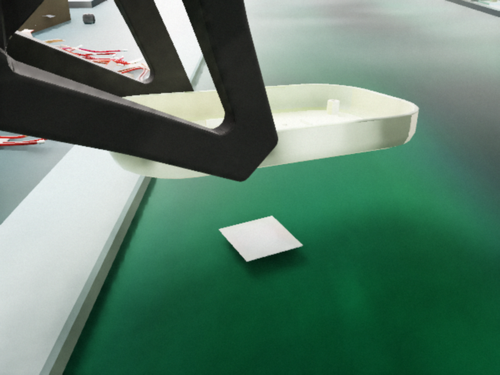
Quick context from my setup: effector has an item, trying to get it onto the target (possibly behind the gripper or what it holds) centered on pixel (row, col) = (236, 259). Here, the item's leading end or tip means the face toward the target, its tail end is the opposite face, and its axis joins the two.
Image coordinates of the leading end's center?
[261, 138]

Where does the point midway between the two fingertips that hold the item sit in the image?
[214, 130]

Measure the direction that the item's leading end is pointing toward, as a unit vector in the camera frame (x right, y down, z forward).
[-0.02, 0.92, 0.38]

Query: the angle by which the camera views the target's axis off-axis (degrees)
56°

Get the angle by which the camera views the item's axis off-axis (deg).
74°

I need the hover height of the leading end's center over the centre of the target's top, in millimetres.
38.8 mm

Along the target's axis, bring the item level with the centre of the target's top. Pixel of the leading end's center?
[261, 239]

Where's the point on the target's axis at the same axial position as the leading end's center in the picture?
[259, 137]

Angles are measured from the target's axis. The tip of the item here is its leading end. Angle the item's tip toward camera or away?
away

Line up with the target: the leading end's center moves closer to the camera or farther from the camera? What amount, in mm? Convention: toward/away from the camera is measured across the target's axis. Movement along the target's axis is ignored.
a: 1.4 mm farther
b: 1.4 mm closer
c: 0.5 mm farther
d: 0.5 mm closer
a

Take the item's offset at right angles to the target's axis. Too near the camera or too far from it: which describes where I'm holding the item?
Too near the camera.

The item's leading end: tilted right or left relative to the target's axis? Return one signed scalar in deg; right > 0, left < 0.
-2

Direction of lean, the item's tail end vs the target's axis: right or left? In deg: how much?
Right, 2°

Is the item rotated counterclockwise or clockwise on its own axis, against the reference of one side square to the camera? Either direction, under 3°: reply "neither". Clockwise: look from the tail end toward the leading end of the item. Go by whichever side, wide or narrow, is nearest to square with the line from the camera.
Counterclockwise

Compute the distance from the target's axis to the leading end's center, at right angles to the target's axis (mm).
1.5 mm
